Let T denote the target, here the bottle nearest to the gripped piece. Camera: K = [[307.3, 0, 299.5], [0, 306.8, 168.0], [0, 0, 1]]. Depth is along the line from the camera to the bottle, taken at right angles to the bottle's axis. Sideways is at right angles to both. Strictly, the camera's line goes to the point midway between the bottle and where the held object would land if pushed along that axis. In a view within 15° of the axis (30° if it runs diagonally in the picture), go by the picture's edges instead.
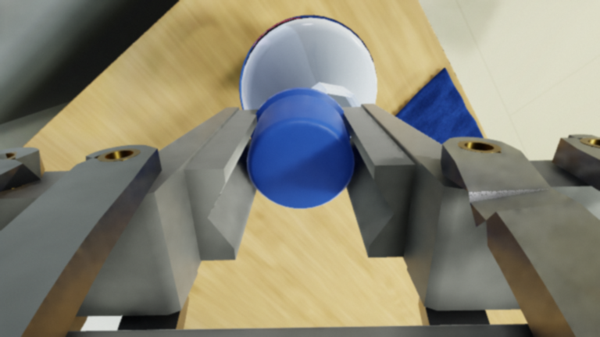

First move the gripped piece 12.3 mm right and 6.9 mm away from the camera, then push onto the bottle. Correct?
No. Swing the gripped piece's back end 8° right and 5° towards the camera, pivoting on its leading end. Then make that move, and push it straight on.

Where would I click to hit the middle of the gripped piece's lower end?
(300, 135)

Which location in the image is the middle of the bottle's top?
(332, 124)

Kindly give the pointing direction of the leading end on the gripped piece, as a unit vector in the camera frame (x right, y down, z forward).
[0.00, -0.52, 0.85]

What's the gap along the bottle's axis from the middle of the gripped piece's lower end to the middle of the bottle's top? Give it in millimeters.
14.1 mm

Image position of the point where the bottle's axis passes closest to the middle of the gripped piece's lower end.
(340, 135)

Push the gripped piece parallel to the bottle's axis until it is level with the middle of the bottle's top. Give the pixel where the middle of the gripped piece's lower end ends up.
(297, 124)

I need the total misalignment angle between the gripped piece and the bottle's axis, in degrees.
10
